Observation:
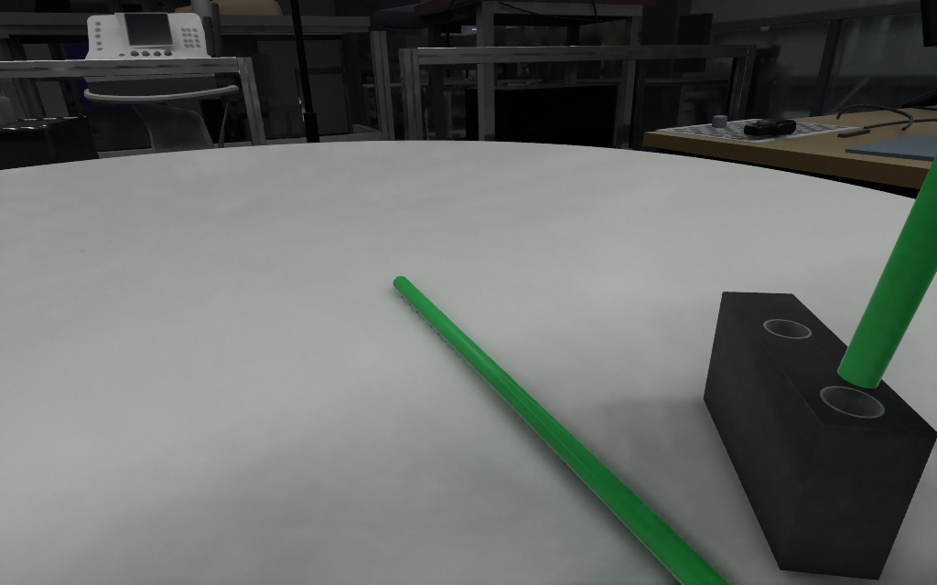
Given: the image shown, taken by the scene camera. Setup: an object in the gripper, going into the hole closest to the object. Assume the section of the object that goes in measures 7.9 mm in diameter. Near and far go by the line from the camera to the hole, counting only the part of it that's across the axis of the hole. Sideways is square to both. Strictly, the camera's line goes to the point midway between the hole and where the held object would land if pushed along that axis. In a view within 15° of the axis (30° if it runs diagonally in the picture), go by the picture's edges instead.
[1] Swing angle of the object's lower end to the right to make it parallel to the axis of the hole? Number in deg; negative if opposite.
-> 6.4
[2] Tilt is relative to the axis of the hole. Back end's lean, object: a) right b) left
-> a
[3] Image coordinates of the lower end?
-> [857, 378]
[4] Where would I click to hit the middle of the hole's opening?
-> [851, 401]
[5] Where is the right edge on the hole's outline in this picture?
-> [882, 410]
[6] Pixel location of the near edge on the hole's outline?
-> [847, 413]
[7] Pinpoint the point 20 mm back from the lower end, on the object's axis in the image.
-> [897, 295]
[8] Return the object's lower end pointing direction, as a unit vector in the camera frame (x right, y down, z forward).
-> [-0.11, 0.91, 0.41]
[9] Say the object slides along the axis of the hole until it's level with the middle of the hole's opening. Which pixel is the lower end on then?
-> [849, 401]
